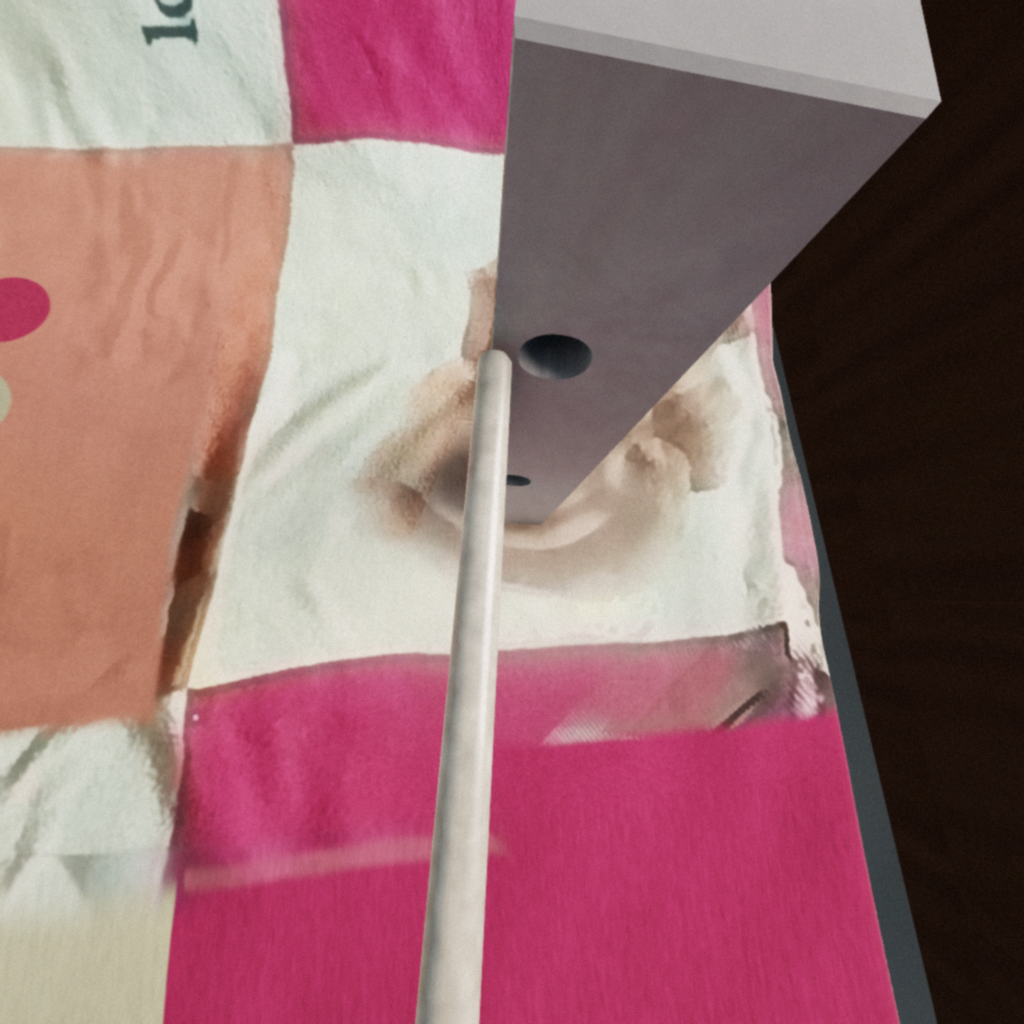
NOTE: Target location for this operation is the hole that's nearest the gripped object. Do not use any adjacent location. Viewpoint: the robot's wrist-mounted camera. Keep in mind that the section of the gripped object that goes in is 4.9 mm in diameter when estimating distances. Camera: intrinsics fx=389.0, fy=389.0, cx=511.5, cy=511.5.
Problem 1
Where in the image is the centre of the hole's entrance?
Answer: (554, 358)

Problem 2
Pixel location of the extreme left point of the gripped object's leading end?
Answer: (478, 356)

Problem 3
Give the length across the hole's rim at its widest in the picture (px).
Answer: 74 px

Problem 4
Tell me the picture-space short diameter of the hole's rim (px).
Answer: 45 px

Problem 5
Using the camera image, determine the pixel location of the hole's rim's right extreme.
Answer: (591, 362)

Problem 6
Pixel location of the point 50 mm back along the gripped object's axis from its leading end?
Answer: (466, 764)

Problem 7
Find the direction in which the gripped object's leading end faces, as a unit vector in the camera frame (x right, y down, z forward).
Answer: [0.06, -0.98, 0.21]

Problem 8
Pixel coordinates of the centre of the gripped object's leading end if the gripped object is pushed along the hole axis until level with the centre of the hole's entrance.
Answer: (497, 343)

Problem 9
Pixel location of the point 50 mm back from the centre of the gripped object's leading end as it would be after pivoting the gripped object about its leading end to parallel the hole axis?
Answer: (451, 765)

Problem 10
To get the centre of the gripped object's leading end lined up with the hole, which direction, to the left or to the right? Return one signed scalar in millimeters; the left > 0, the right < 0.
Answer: -8.2

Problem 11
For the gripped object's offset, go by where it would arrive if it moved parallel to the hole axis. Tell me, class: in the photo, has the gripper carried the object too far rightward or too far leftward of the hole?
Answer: It has carried it too far leftward.

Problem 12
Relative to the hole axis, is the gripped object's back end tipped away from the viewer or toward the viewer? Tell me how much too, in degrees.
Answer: away, 1°

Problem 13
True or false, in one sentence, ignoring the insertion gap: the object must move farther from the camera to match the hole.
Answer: True, it must move farther from the camera.

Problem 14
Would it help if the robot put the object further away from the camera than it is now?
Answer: Yes

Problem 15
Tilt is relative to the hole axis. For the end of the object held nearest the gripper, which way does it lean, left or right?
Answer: right

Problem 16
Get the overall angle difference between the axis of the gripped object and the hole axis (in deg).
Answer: 2°
